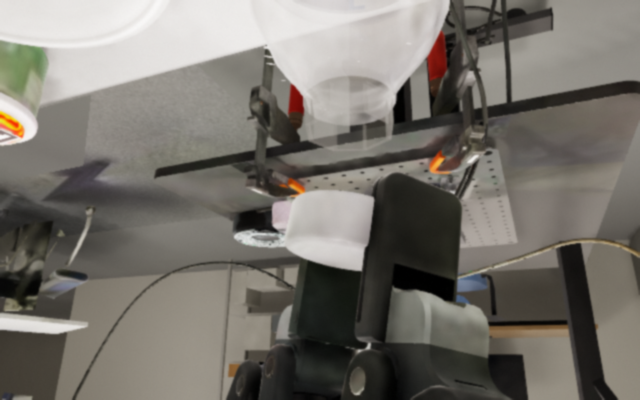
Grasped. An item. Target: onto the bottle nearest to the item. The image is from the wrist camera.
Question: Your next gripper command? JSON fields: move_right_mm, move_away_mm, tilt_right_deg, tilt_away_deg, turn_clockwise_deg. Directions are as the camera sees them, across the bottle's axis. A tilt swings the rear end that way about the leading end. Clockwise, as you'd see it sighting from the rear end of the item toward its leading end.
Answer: {"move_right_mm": 0.1, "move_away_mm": -2.8, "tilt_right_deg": 10, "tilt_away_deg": 1, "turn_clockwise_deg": 0}
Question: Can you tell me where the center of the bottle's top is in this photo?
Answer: x=349, y=132
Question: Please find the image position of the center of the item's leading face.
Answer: x=349, y=211
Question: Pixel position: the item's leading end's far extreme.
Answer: x=349, y=228
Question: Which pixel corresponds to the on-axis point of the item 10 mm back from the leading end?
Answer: x=343, y=249
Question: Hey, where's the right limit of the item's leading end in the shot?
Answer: x=408, y=220
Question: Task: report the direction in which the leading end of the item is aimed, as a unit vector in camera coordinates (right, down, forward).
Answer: [0.18, -0.92, 0.33]
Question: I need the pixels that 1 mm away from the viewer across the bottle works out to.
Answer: 1.8
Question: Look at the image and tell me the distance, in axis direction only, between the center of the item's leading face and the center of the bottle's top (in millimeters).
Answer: 21.1 mm
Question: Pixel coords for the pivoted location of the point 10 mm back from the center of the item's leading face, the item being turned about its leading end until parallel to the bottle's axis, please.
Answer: x=350, y=249
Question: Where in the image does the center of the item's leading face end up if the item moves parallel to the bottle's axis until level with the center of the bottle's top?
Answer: x=349, y=136
